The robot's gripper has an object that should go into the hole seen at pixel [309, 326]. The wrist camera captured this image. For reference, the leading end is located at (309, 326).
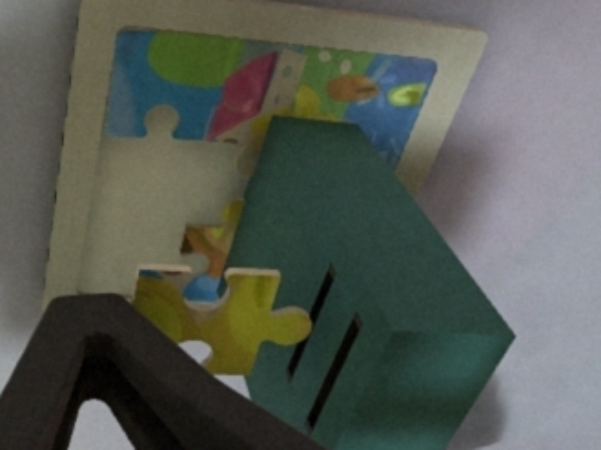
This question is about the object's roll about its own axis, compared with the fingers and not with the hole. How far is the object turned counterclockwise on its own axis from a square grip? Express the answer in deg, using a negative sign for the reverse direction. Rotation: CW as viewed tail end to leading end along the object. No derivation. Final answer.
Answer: -1
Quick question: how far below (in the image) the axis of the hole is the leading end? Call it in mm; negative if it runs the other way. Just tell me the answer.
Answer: 0.1
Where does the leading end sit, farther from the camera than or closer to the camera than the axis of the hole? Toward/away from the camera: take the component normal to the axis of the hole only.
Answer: Closer
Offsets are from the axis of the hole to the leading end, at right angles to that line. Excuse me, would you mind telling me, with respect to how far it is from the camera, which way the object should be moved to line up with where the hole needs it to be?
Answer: Farther from the camera
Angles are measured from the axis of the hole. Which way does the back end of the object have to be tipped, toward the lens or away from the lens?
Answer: Toward the lens
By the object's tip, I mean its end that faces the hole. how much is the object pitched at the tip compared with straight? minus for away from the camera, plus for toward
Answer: +3°
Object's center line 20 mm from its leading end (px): (220, 323)
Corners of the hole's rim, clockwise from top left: (328, 269), (333, 279), (291, 378), (287, 367)
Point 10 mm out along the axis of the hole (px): (268, 324)
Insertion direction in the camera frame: [0.98, 0.08, 0.21]
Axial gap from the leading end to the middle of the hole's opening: 3.8 mm
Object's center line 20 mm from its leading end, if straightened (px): (221, 322)
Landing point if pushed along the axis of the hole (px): (326, 327)
